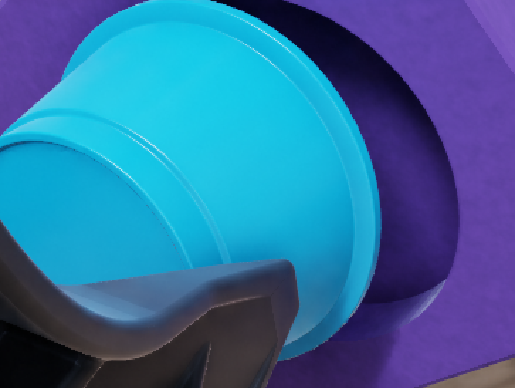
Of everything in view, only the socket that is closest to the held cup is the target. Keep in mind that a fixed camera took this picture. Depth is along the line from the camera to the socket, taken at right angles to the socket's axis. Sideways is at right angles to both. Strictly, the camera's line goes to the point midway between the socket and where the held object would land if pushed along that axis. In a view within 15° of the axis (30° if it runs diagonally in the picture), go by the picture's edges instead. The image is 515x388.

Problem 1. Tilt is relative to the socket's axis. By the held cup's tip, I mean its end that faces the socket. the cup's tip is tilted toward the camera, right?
no
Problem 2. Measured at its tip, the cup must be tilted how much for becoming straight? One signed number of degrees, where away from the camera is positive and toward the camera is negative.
-6°
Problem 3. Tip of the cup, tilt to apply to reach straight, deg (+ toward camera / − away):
6°
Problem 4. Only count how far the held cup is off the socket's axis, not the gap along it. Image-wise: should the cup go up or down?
Down
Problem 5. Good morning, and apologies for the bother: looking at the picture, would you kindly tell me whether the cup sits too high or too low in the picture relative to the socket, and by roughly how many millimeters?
Too high, by 8.4 mm
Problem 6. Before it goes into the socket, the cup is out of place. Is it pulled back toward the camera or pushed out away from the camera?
Pushed out
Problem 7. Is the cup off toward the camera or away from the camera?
away from the camera
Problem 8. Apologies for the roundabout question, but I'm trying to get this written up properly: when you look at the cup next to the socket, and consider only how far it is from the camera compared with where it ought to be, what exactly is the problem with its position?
It's too far from the camera
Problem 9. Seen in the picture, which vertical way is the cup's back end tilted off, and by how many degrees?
Up, 4°
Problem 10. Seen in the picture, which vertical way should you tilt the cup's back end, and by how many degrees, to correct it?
Down, 4°
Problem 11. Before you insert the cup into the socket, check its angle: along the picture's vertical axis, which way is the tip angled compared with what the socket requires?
Down
